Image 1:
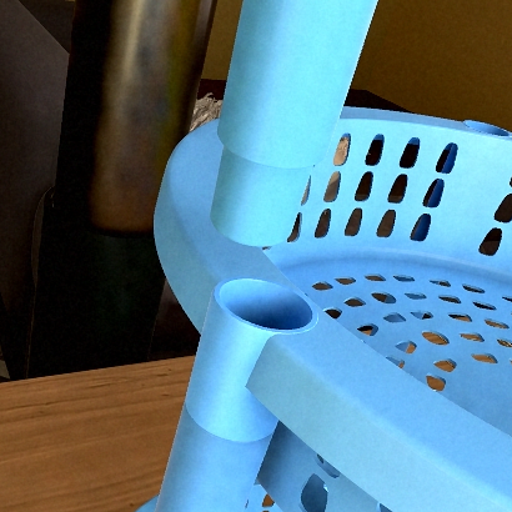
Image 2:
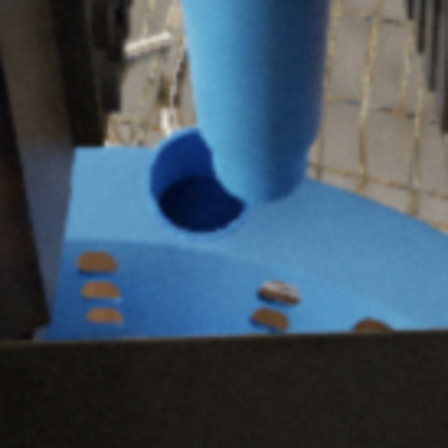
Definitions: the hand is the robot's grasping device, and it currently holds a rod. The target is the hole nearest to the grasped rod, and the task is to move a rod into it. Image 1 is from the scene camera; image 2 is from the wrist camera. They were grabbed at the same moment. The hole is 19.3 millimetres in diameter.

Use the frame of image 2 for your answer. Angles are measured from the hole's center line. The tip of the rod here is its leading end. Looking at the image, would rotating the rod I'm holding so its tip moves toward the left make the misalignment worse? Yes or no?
No

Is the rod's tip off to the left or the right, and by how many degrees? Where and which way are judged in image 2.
The right, 6.0°

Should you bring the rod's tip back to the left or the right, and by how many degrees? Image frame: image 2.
The left, 6.0°

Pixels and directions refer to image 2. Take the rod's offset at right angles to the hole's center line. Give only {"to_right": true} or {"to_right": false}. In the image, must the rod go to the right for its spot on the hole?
{"to_right": false}

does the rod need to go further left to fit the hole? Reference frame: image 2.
yes

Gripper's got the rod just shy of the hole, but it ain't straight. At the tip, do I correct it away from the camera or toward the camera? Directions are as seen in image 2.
Away
